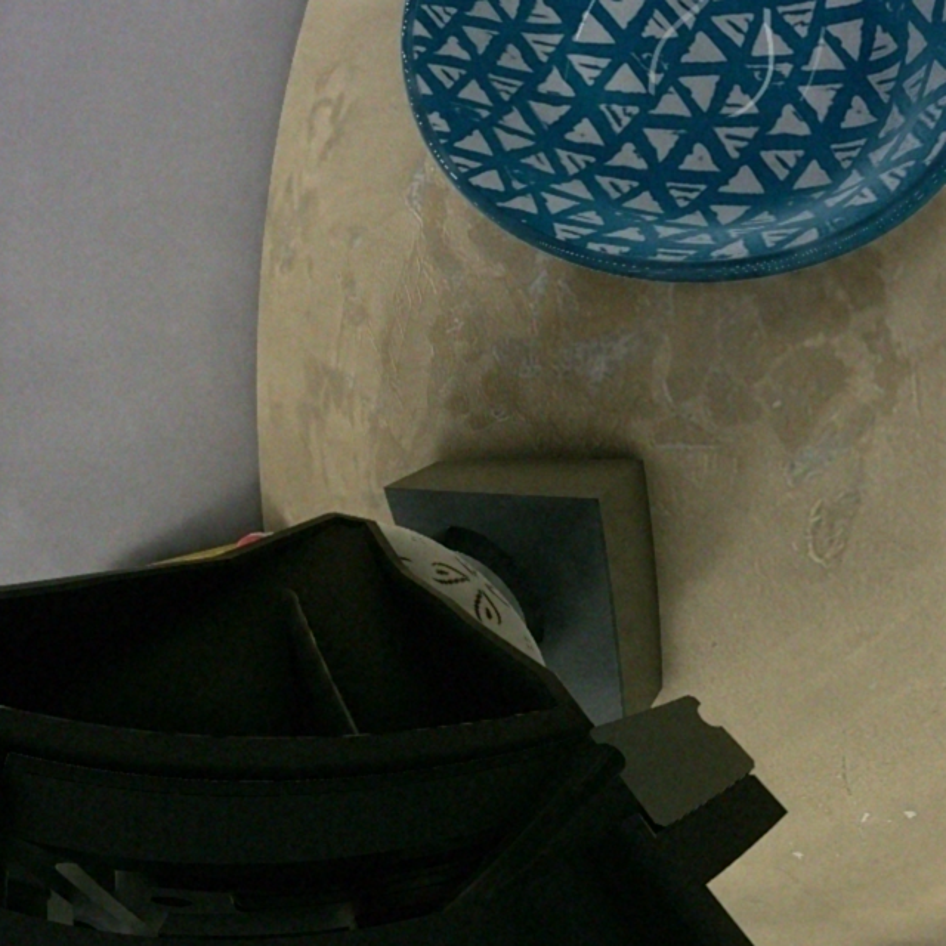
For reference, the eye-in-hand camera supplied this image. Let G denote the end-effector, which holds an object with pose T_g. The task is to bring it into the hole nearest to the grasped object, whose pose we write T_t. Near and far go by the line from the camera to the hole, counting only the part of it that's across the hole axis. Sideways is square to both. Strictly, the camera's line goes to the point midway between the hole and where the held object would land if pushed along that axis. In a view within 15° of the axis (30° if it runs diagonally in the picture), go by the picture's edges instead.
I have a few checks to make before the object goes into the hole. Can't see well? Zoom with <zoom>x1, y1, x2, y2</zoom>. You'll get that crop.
<zoom>340, 450, 650, 760</zoom>
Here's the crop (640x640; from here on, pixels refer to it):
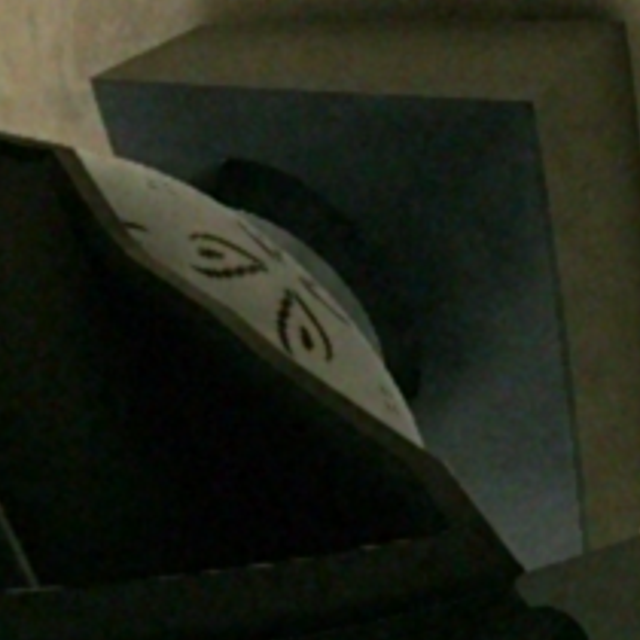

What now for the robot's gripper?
Tilt the object's tail end 4.9° up in the image and 2.9° away from the camera, pivoting on its leading end. Move the object 6.9 mm away from the camera. Then push it straight in.

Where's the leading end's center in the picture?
(267, 323)

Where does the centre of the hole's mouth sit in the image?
(287, 304)

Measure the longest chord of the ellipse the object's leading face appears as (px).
277

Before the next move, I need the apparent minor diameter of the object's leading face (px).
159

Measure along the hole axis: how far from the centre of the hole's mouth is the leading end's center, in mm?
10.3 mm

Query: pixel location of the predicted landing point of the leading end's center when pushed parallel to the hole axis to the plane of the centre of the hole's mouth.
(305, 293)
